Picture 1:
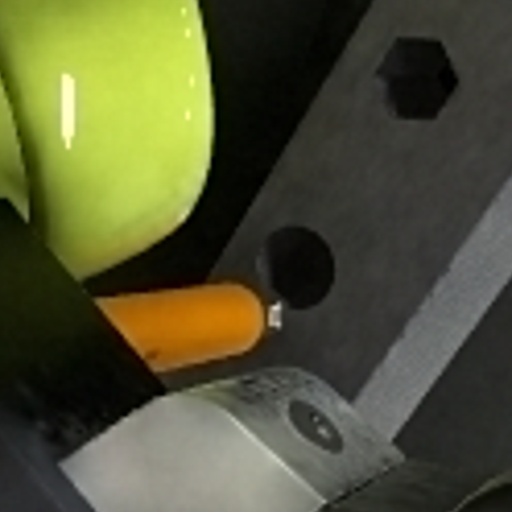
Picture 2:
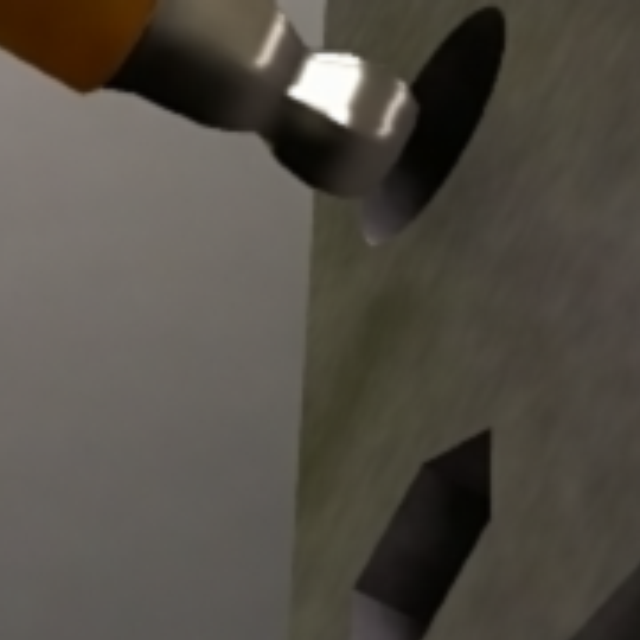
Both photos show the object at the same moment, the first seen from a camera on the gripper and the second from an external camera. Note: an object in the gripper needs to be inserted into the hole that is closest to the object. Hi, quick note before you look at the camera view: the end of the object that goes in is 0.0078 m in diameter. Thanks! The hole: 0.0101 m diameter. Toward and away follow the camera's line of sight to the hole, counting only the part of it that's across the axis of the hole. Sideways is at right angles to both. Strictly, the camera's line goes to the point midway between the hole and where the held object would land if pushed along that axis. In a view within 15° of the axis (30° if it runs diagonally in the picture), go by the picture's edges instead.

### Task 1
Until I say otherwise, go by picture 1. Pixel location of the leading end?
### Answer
(272,310)

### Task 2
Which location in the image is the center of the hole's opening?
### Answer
(295,267)

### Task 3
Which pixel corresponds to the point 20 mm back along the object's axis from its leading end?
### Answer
(193,325)

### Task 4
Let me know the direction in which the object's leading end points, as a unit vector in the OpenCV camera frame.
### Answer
[0.43, -0.11, 0.90]

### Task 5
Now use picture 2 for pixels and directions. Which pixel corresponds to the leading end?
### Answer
(392,152)

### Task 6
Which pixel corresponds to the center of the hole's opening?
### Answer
(431,125)

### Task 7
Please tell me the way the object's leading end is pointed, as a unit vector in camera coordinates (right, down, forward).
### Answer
[0.87, 0.44, 0.20]

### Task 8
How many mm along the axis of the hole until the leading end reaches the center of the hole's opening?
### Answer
2.5 mm

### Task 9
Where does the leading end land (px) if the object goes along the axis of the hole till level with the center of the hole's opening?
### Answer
(446,181)

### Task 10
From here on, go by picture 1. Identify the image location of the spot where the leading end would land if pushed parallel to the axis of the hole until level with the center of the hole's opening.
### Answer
(281,307)

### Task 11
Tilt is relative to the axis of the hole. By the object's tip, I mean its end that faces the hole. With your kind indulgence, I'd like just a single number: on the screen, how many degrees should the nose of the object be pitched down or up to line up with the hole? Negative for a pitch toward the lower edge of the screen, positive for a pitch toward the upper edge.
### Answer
+4°

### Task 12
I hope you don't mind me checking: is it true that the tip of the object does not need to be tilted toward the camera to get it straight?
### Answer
No

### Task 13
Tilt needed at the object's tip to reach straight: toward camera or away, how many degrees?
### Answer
Toward, 3°

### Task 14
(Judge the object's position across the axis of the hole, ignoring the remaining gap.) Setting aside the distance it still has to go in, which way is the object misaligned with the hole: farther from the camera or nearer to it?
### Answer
Farther

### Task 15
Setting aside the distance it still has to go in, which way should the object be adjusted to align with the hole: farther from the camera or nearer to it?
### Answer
Nearer

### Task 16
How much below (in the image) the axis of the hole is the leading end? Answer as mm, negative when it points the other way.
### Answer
3.8

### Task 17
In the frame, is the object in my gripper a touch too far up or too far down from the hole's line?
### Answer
down

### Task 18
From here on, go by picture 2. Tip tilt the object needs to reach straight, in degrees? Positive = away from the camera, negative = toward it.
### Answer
+5°
